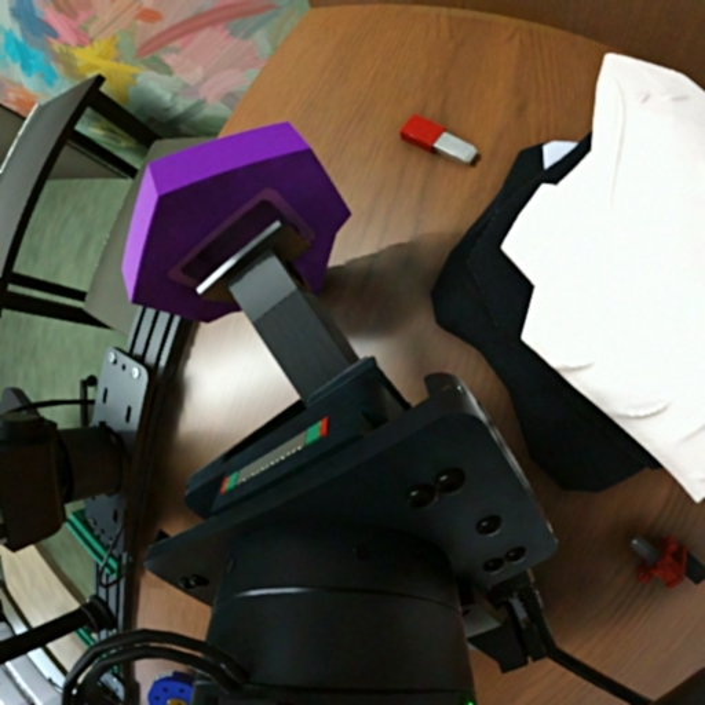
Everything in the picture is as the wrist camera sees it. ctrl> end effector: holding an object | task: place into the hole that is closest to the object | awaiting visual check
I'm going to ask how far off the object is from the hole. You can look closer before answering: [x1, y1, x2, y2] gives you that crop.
[120, 140, 410, 430]
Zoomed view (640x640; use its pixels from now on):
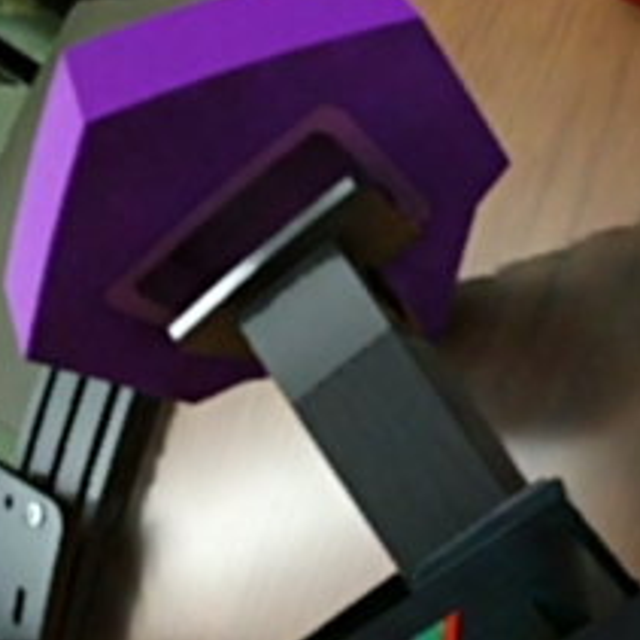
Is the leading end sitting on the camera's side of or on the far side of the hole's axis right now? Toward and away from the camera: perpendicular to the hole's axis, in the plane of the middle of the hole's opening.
far side
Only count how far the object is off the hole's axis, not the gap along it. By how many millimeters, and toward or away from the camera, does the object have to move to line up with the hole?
3.7 mm toward the camera.
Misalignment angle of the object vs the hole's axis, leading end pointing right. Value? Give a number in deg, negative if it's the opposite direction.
-5
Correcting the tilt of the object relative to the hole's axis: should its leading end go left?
no
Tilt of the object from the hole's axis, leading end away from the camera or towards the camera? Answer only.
towards
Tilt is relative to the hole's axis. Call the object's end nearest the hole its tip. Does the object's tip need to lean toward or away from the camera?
It needs to lean away from the camera.
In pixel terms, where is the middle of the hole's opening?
[278, 248]
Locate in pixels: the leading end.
[296, 267]
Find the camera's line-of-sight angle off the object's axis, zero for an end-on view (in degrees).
67 degrees
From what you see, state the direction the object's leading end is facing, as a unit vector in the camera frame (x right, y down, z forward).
[-0.57, -0.82, 0.03]
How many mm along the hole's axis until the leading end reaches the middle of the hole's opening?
4.3 mm
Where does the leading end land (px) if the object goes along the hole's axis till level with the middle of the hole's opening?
[288, 253]
